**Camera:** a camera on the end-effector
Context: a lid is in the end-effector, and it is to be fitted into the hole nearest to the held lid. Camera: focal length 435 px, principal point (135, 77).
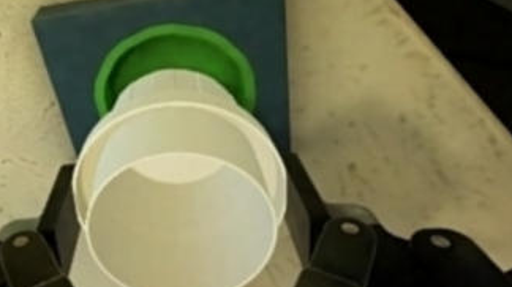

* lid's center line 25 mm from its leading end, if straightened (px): (176, 166)
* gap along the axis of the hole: 4.9 mm
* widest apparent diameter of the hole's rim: 142 px
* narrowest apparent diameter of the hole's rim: 119 px
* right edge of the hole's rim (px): (246, 95)
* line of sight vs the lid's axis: 29°
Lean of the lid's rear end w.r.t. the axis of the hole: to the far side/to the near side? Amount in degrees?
7° to the near side
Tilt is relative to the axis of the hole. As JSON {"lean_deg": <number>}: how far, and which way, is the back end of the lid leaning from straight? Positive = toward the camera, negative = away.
{"lean_deg": 7}
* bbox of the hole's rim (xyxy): [103, 34, 245, 153]
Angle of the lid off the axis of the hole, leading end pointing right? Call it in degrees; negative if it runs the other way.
0
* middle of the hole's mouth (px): (174, 98)
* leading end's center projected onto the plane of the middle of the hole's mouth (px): (174, 122)
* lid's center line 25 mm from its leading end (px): (176, 160)
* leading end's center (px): (174, 128)
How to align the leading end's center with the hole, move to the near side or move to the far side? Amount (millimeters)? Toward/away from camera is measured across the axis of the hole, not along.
12.7 mm to the near side
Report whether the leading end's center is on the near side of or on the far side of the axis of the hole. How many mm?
12.7 mm to the far side
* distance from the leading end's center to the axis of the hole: 12.7 mm
